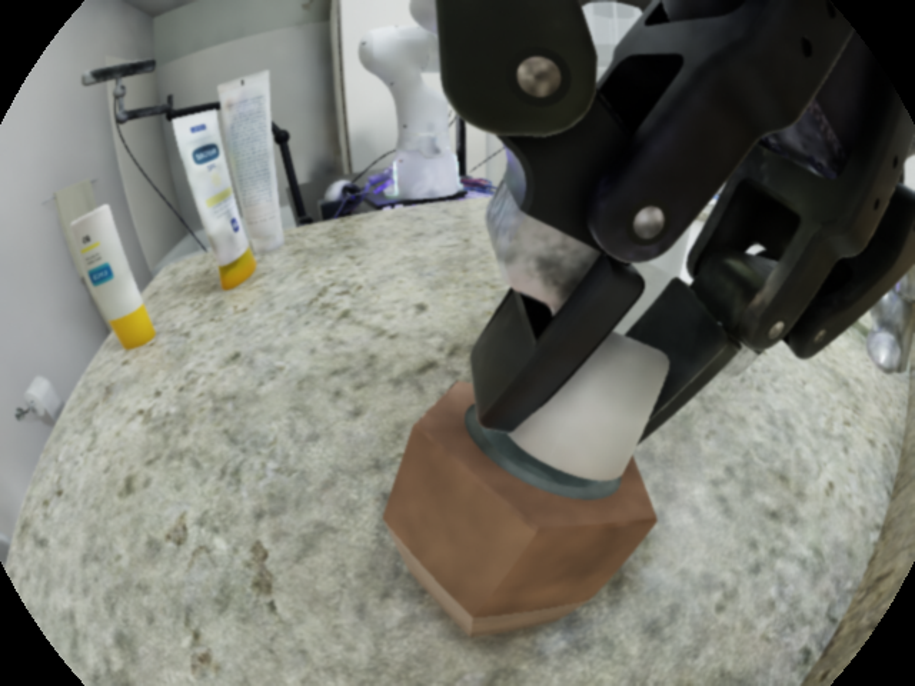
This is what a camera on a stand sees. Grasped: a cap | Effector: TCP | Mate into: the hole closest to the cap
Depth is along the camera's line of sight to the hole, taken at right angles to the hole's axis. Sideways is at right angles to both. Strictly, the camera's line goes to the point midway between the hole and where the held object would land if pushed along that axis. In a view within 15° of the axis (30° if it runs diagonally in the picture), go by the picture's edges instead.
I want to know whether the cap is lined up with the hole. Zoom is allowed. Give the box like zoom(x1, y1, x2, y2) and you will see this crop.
zoom(380, 260, 670, 550)
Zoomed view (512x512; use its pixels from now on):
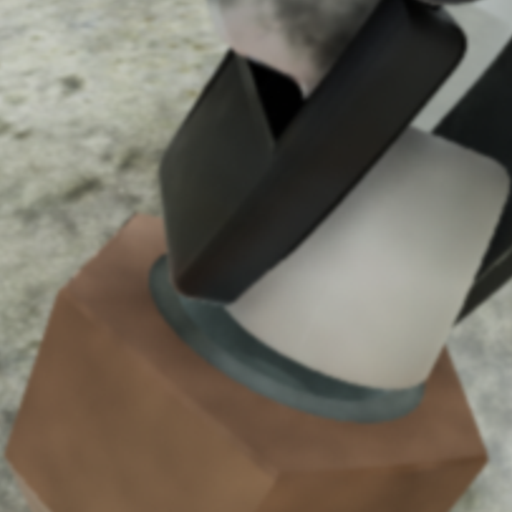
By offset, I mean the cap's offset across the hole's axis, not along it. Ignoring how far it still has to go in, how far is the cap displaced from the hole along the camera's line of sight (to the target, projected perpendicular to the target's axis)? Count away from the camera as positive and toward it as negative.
-3 mm
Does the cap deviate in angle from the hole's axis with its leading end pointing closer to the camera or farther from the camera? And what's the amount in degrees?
closer, 4°
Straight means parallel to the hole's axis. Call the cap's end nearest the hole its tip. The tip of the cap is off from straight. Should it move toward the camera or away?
away
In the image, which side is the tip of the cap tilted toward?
Right
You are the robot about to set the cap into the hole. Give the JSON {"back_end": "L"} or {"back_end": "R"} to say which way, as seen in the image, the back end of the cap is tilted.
{"back_end": "L"}
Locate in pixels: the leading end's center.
[324, 326]
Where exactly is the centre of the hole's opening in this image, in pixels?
[292, 322]
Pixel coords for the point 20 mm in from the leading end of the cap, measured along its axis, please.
[394, 163]
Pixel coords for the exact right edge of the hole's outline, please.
[400, 375]
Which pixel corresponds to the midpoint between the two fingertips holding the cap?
[298, 261]
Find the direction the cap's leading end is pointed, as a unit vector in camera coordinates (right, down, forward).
[-0.32, 0.93, 0.17]
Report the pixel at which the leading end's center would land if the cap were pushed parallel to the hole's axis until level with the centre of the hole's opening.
[314, 346]
